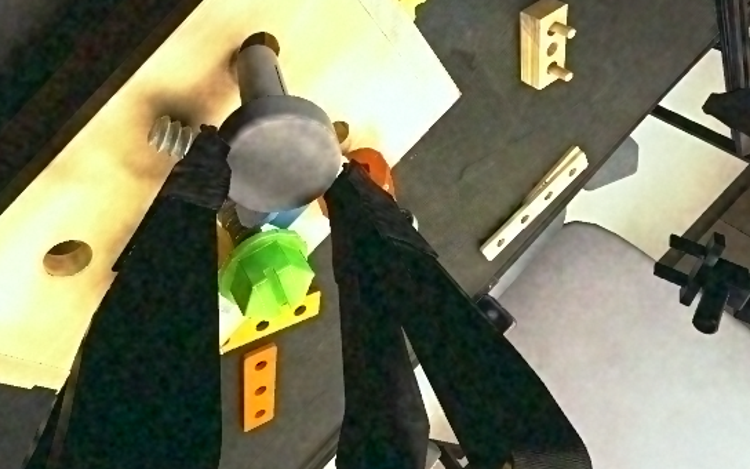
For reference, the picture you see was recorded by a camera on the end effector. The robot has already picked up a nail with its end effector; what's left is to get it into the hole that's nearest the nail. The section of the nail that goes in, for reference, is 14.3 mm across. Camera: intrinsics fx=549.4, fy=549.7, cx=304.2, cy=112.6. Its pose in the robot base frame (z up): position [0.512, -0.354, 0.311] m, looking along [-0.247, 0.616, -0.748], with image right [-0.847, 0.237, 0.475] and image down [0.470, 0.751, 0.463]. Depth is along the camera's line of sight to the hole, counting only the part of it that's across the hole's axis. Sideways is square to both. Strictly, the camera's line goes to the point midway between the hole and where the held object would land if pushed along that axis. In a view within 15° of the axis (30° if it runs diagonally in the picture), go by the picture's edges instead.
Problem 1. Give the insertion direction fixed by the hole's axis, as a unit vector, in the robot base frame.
[0.00, 0.00, -1.00]

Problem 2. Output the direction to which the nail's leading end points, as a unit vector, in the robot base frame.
[-0.31, 0.03, -0.95]

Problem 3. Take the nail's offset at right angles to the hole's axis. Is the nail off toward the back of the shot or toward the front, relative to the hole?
Toward the front

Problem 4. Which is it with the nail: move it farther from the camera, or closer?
Move it farther from the camera, 2 mm.

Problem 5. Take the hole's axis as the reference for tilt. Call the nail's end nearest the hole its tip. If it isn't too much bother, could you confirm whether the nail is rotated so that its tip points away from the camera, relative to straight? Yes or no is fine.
Yes

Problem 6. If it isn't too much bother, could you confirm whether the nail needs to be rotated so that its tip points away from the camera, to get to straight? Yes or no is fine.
No

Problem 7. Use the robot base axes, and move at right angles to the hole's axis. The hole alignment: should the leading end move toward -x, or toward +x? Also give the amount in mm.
-x, 4 mm

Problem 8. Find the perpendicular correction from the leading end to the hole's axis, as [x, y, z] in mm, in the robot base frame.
[-3.6, 0.7, 0.0]
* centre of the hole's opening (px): (259, 52)
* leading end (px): (257, 63)
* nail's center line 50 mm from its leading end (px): (278, 156)
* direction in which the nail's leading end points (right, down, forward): [-0.18, -0.56, 0.81]
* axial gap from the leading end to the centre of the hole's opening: 6 mm
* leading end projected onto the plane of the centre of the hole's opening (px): (249, 56)
